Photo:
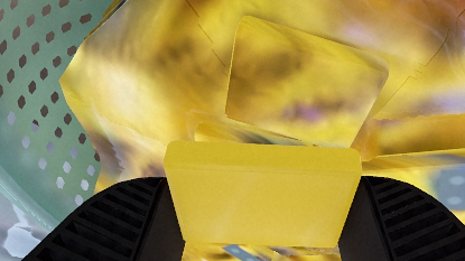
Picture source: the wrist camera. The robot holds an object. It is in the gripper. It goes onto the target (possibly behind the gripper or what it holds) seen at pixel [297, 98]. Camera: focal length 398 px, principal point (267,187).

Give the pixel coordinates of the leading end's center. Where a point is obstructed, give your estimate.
(262,188)

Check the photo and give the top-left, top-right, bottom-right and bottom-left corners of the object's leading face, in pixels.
(166,136), (361,145), (335,227), (186,220)

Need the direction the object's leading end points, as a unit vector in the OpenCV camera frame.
[0.03, -0.80, 0.61]

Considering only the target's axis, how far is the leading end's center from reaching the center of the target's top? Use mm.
30.4 mm

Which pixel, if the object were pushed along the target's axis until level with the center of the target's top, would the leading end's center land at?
(286,104)

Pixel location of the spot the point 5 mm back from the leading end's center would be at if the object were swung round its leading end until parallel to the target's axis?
(257,205)

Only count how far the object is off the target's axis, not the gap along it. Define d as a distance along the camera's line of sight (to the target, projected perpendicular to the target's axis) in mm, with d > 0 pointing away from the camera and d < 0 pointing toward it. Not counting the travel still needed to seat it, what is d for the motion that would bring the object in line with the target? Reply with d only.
-3.1

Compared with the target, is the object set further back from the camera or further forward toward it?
Further back

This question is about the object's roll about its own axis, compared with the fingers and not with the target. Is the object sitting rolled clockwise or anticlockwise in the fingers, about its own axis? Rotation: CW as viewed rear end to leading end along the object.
Clockwise

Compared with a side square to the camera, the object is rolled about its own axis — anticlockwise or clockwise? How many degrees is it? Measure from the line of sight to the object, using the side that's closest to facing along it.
0°

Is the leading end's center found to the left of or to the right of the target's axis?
Left

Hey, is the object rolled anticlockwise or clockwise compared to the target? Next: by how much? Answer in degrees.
9° anticlockwise

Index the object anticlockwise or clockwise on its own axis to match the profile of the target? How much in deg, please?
9° clockwise

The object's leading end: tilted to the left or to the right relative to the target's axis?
Left

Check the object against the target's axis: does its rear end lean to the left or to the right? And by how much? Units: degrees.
11° right
